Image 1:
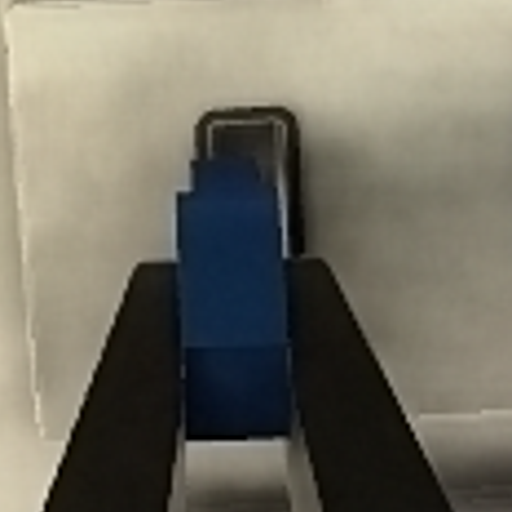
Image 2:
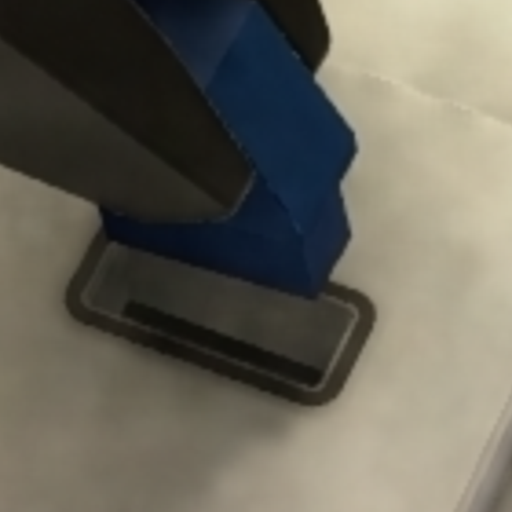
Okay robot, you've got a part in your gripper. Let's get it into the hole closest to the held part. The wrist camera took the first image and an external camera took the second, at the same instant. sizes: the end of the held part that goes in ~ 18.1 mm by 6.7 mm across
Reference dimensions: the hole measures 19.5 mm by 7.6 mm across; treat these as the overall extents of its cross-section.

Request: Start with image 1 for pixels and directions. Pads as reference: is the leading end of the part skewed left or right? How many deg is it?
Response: 0°

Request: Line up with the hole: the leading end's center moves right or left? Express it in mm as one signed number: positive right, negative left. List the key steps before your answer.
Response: Leading end at (225, 236), hole at (251, 212)
Gap along the axis ≈ 5.2 mm
Pushed straight in, it lands at (223, 219)
Its miss has a component of 28.4 px left
Scale that way ≈ 9.21 px/mm
Offset = 28.4 / 9.21 = 3.1 mm
Final answer: 3.1

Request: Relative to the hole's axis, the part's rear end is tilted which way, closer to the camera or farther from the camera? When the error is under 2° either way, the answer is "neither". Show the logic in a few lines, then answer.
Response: Leading end at (225, 236)
20 mm back along its center line: (233, 353)
If it were straight, that would be at (234, 316)
The difference has a component of 38.4 px farther from the camera
At about 10.73 px/mm, that's 38.4 / 10.73 = 3.6 mm
Its rear end leans asin(3.6 / 20) = 10° that way, so its leading end points closer to the camera
Final answer: farther

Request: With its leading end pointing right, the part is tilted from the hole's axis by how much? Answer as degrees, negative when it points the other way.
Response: 2

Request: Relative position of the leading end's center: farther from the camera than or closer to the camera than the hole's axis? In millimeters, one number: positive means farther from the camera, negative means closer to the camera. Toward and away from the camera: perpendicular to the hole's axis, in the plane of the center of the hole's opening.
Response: 0.3
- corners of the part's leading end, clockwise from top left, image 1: (191, 158), (256, 156), (258, 309), (195, 311)
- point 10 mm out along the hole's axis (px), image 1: (257, 245)
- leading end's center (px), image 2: (229, 237)
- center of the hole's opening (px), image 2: (220, 306)
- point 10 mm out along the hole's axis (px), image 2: (219, 237)
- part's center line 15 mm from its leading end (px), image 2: (196, 118)
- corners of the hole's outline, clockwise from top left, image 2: (126, 226), (355, 311), (316, 388), (85, 301)
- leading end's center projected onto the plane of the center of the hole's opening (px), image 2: (229, 273)
